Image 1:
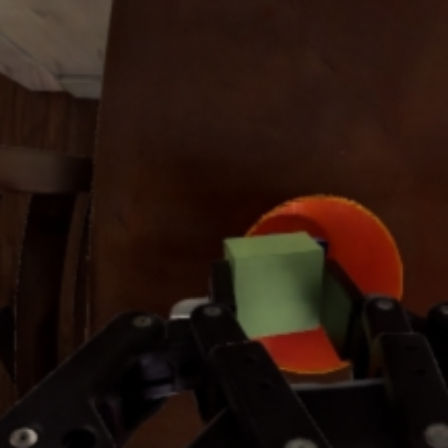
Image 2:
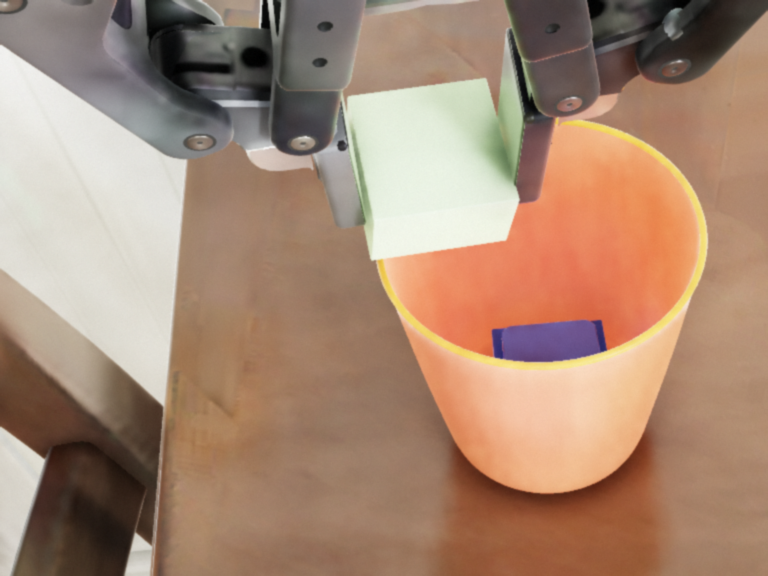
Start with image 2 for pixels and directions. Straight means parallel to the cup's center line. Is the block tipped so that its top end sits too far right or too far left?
right

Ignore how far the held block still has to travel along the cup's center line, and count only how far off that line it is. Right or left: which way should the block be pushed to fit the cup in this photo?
It should be pushed to the right.

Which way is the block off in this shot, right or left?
It's off to the left.

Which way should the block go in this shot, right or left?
It should go right.

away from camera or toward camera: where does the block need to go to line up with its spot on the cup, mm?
toward camera, 5.8 mm

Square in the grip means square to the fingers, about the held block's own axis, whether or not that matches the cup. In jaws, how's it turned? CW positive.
-4°

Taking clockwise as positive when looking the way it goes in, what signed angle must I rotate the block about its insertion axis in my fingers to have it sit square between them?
4°

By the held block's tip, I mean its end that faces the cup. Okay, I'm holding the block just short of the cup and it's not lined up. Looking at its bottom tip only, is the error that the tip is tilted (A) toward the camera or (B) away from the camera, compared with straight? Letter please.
B
